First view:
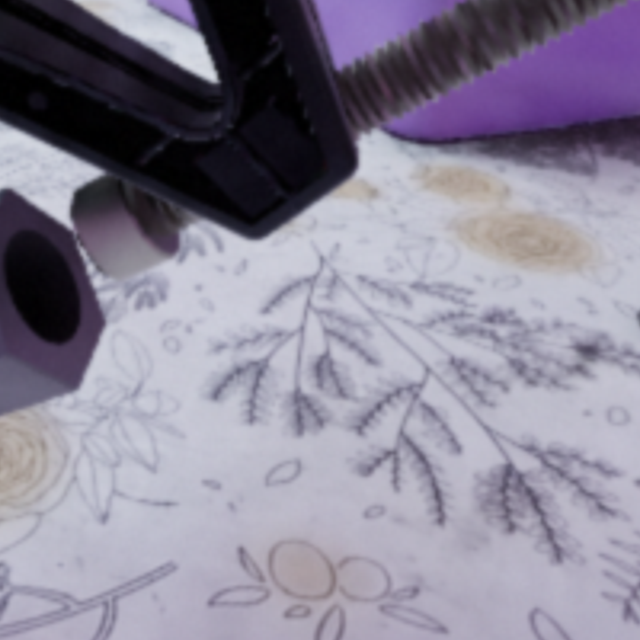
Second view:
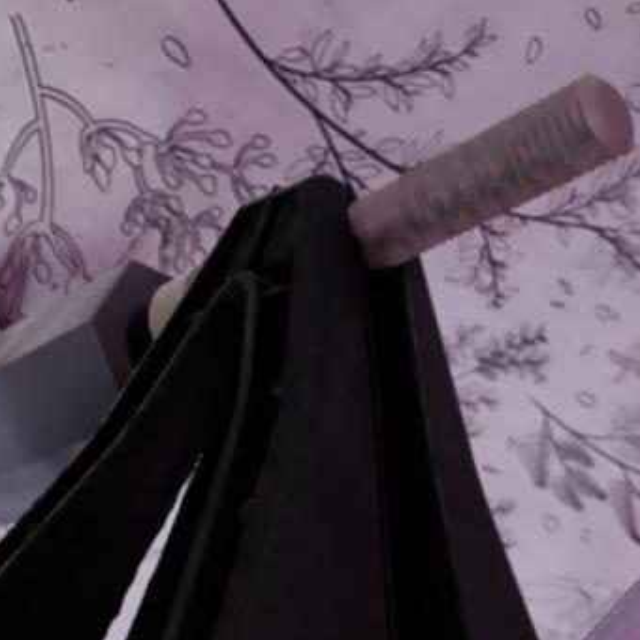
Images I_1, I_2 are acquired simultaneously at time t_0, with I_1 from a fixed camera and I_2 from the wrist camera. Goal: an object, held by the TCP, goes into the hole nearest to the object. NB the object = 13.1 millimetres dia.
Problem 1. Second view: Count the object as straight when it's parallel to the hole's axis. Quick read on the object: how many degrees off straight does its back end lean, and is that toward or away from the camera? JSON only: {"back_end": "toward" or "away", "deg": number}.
{"back_end": "toward", "deg": 5}
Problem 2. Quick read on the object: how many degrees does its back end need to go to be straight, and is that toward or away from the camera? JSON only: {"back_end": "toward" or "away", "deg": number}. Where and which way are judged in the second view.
{"back_end": "away", "deg": 5}
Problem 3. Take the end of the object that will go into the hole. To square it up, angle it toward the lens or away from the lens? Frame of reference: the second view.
Toward the lens
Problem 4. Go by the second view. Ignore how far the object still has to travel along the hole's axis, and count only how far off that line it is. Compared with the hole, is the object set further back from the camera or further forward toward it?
Further forward
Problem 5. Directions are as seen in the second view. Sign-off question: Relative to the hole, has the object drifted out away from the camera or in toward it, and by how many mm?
In toward the camera, 4 mm
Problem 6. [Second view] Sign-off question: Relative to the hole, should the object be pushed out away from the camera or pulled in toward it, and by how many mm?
Out away from the camera, 4 mm
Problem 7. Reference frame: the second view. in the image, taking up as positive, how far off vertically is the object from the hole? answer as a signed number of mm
+2 mm
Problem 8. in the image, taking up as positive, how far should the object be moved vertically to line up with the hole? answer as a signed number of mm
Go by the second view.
-2 mm
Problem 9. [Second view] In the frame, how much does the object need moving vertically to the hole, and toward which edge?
2 mm, toward the bottom edge
